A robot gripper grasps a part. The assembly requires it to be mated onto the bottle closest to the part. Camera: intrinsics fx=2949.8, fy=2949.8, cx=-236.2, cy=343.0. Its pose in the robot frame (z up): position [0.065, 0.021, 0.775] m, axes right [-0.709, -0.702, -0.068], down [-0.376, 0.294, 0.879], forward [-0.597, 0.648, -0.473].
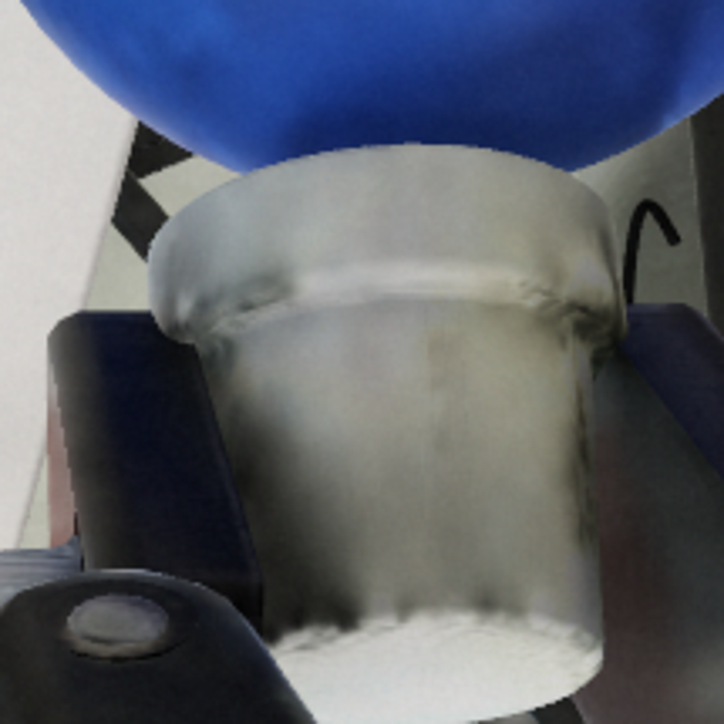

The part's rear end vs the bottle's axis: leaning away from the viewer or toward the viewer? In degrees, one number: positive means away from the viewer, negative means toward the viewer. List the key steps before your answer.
If it were straight, the part would be seen about 60° from end-on
It's seen about 65° from end-on
Its rear end leans 65 - 60 = 5° away from the viewer, so its leading end points toward the viewer
Answer: 5

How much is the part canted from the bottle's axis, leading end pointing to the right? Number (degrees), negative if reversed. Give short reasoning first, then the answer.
Leading end at [377, 247]
20 mm back along its center line: [405, 590]
If it were straight, that would be at [388, 578]
The difference has a component of 16.1 px to the right
At about 19.52 px/mm, that's 16.1 / 19.52 = 0.8 mm
Its rear end leans asin(0.8 / 20) = 2° that way, so its leading end points to the left
Answer: -2

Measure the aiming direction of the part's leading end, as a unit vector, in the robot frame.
[0.10, -0.01, -1.00]

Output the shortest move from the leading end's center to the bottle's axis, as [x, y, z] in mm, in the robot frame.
[-0.2, -6.5, 0.0]

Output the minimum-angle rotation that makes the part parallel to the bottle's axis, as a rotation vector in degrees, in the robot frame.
[1, 6, 0]

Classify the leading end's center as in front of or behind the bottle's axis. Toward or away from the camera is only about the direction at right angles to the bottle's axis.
Behind

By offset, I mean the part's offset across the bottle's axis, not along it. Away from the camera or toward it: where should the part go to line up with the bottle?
Toward it

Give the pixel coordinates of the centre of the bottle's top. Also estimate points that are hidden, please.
[477, 136]

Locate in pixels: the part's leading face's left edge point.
[146, 267]

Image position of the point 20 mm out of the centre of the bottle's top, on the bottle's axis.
[494, 465]

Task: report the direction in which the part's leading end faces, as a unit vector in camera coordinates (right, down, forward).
[0.01, -0.91, 0.40]

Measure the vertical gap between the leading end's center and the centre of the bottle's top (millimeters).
4.7 mm

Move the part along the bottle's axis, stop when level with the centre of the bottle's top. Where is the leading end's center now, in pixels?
[374, 174]

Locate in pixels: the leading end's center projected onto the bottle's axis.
[481, 211]
